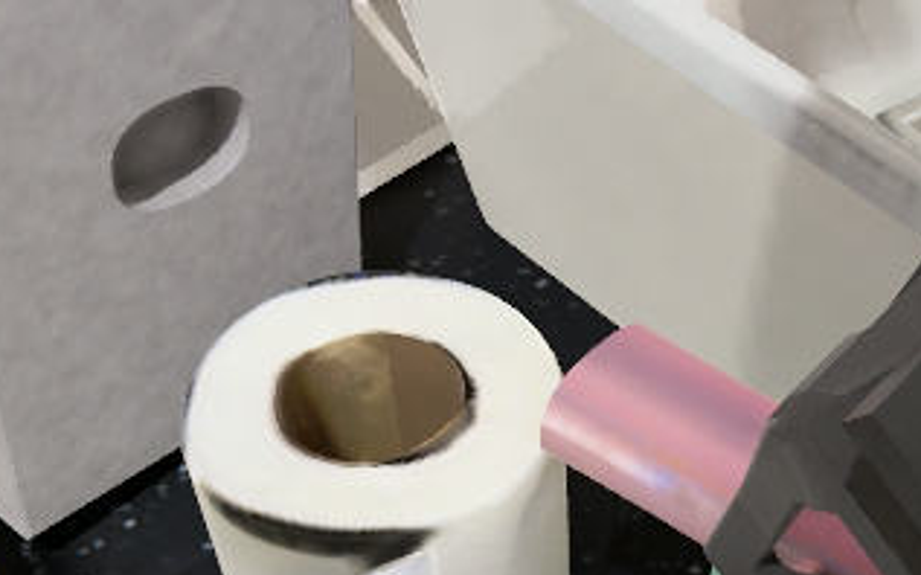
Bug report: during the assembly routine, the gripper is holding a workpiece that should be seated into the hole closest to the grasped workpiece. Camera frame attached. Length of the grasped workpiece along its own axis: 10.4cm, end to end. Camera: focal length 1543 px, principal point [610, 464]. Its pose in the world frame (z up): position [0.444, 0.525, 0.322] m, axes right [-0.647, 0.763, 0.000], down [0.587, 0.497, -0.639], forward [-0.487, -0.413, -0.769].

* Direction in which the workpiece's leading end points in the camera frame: [-0.80, -0.48, 0.36]
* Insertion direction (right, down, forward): [-0.76, -0.50, 0.41]
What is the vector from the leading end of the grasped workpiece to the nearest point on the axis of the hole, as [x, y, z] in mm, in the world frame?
[1.6, 0.0, -4.6]
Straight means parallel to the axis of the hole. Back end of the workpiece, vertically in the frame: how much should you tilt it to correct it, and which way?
2°, down
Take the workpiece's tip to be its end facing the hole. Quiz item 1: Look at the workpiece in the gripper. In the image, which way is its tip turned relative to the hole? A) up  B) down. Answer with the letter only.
B
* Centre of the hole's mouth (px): [183, 148]
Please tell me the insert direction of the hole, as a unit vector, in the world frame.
[0.00, -1.00, 0.00]
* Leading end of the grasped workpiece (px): [593, 387]
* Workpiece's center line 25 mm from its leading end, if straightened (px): [693, 449]
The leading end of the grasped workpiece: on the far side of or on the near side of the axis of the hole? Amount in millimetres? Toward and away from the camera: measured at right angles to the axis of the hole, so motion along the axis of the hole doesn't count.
2.9 mm to the near side
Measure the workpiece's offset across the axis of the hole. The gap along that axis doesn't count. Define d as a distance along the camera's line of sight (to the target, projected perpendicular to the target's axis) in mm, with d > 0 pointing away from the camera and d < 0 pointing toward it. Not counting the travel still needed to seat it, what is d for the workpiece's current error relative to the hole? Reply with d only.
-2.9
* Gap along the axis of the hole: 124.4 mm
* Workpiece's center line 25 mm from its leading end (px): [697, 448]
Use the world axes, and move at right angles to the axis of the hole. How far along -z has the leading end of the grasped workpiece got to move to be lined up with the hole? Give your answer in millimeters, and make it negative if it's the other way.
4.6
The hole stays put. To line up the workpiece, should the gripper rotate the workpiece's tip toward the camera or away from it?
Rotate the tip 3° away from the camera.
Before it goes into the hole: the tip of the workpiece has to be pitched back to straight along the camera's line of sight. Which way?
Away from the lens
